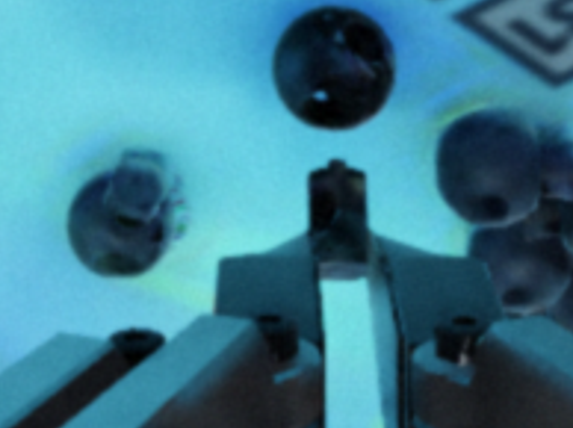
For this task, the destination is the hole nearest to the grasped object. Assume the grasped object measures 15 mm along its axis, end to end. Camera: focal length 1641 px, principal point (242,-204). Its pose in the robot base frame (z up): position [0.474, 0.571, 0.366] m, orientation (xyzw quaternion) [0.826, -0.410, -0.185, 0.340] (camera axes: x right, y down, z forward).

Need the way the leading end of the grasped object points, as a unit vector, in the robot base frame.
[0.15, 0.14, -0.98]
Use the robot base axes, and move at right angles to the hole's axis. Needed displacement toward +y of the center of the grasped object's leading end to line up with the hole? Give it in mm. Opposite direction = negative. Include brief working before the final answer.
Move to the right ≈ -0.1 mm, along [0.63, -0.77, 0.00]
Move further from the camera ≈ -1.6 mm, along [-0.77, -0.63, 0.00]
y: -0.1 × -0.77 + -1.6 × -0.63 = 1.1 mm
=> 1.1
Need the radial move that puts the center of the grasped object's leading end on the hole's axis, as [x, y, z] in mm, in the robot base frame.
[1.1, 1.1, 0.0]
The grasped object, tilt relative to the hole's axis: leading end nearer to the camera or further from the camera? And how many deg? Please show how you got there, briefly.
Leading end at (336,161)
10 mm back along its center line: (338,232)
If it were straight, that would be at (337,226)
The difference has a component of 7.8 px further from the camera
At about 3.77 px/mm, that's 7.8 / 3.77 = 2.1 mm
Its tail end leans asin(2.1 / 10) = 12° that way, so its leading end points nearer to the camera
=> Nearer, 12 deg
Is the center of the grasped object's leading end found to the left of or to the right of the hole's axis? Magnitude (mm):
Right, 0.1 mm
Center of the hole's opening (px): (334,108)
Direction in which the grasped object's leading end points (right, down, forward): [0.00, -0.84, 0.54]
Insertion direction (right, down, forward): [0.03, -0.71, 0.70]
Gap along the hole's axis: 7.7 mm
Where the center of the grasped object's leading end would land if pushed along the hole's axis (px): (335,115)
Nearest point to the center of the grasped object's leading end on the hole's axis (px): (335,155)
